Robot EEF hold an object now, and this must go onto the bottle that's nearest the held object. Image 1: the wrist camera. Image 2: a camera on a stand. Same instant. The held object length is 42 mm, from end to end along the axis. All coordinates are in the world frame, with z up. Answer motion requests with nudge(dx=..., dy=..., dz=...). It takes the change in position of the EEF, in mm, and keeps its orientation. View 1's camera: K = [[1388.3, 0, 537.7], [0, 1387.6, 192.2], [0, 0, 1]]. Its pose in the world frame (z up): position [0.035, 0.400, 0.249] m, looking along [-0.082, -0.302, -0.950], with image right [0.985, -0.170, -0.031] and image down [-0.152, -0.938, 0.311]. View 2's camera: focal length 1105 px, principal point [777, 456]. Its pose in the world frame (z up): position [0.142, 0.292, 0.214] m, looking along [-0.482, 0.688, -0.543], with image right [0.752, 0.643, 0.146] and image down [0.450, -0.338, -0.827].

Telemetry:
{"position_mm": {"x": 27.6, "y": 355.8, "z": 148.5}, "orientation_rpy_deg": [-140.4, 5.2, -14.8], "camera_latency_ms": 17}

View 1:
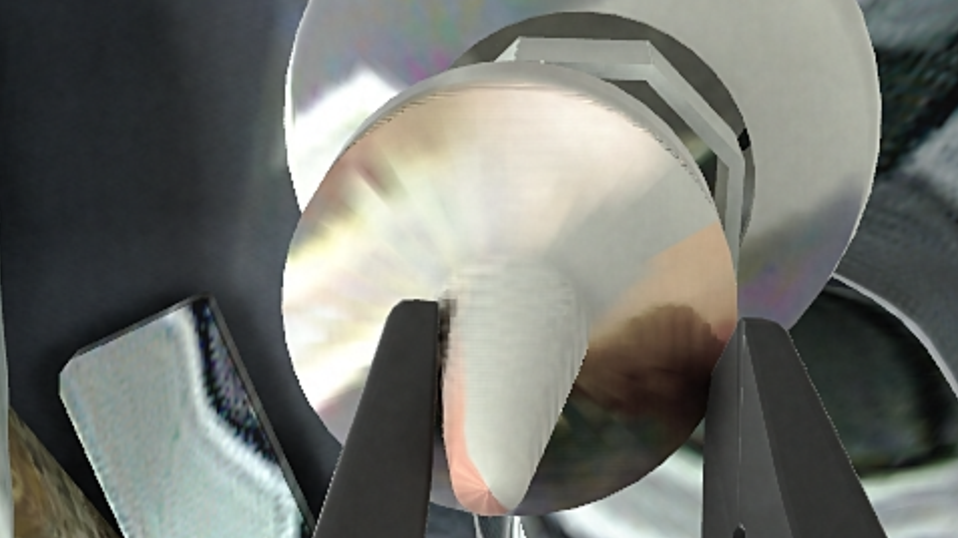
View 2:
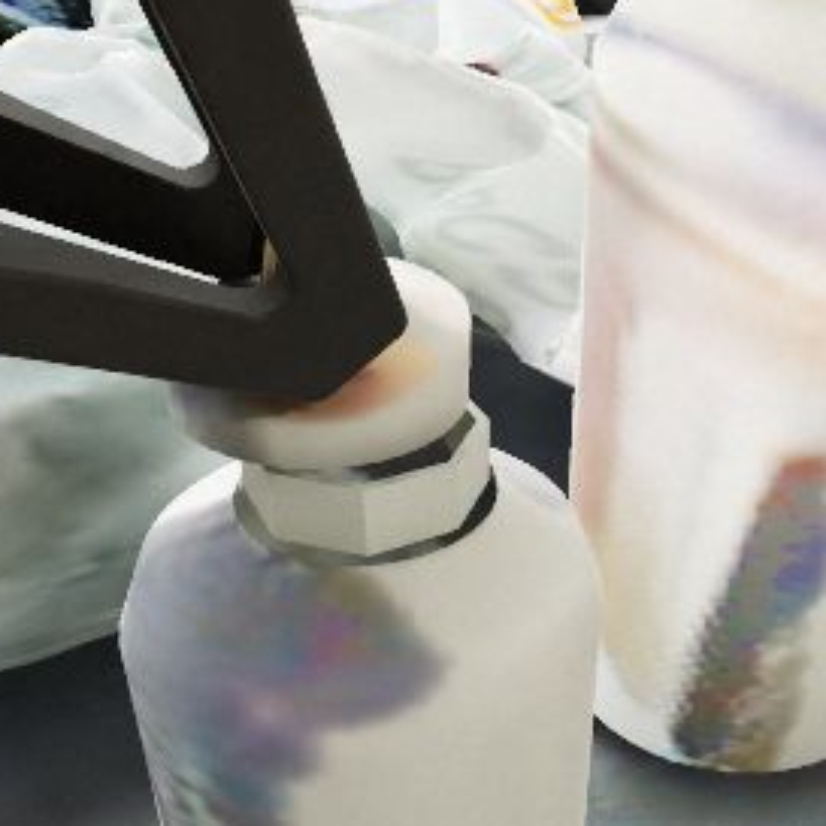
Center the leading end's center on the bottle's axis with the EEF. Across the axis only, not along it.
nudge(dx=6.1, dy=2.1, dz=0.0)
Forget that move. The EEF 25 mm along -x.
nudge(dx=-25.0, dy=0.0, dz=0.0)
